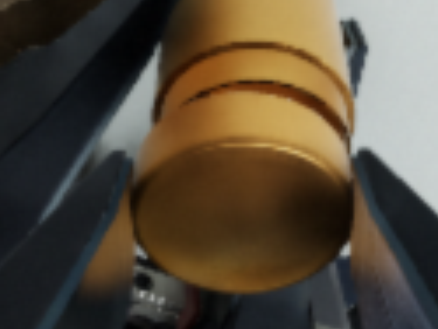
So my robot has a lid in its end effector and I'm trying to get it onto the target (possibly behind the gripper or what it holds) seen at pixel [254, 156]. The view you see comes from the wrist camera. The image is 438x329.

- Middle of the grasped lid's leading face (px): [242, 177]
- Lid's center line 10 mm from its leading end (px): [242, 224]
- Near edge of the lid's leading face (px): [240, 90]
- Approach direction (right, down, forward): [0.06, -0.68, 0.73]
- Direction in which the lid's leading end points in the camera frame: [0.06, -0.65, 0.75]
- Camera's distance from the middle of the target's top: 12.7 cm
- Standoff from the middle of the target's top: 3.1 mm
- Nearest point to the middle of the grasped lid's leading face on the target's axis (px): [254, 170]
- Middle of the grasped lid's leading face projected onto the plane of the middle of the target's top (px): [242, 163]
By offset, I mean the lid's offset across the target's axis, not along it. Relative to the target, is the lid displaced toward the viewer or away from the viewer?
Away from the viewer
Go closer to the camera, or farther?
Closer.
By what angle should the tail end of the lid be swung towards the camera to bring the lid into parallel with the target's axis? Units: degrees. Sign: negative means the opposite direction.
-2
